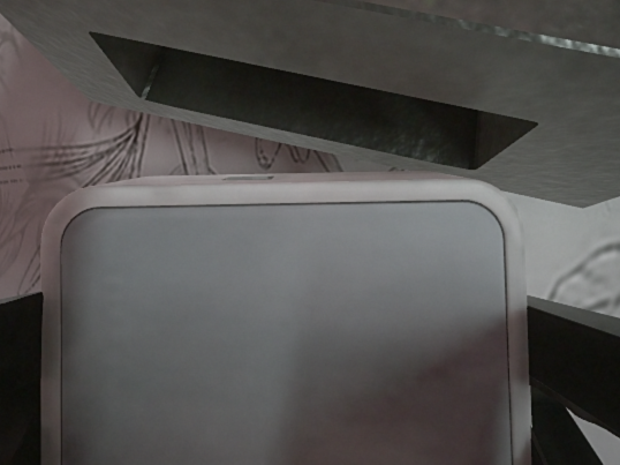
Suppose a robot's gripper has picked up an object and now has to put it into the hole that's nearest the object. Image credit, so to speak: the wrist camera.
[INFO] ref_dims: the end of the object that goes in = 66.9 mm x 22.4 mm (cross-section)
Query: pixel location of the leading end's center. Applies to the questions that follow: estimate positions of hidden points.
(283, 177)

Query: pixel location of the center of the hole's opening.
(302, 109)

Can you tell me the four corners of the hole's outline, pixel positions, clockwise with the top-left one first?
(86, 30), (541, 122), (474, 171), (139, 99)

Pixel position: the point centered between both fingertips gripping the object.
(286, 322)

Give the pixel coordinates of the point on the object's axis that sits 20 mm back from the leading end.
(285, 301)

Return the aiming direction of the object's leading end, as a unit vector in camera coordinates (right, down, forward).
[-0.02, -1.00, 0.04]

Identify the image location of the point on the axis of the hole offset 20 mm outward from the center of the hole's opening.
(273, 224)

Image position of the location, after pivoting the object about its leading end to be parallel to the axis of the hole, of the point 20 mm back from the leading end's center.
(250, 306)

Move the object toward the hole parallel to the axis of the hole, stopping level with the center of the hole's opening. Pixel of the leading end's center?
(299, 112)

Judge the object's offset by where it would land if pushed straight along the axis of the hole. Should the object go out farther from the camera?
No

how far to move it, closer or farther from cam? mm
closer, 1.6 mm

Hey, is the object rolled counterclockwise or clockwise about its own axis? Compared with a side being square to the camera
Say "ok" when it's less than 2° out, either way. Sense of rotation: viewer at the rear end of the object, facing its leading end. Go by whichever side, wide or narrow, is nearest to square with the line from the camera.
Counterclockwise

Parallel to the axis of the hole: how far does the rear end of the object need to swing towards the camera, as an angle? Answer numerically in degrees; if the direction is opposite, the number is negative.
+20

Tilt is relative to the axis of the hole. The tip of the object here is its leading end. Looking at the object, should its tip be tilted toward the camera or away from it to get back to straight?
away

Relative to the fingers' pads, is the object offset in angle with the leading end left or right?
Left

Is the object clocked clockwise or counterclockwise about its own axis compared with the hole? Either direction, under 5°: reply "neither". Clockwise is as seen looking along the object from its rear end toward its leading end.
neither

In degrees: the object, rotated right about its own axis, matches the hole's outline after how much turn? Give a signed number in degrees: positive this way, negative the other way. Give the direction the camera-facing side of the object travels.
-1

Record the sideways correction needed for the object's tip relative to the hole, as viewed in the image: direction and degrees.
Right, 15°

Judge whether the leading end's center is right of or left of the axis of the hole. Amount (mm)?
0.3 mm left
